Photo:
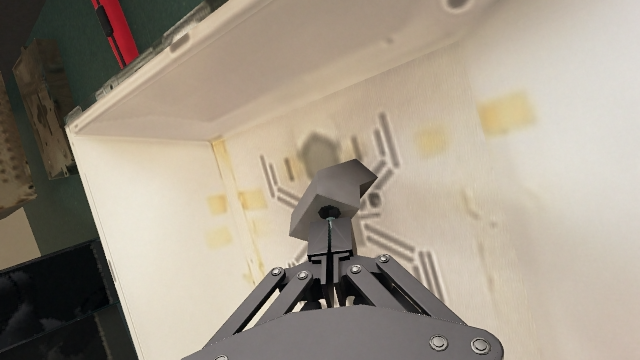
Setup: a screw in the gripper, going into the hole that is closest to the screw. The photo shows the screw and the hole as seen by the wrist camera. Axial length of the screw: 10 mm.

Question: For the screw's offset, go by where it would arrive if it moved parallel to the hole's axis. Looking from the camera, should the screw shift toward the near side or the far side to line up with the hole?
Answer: Near side
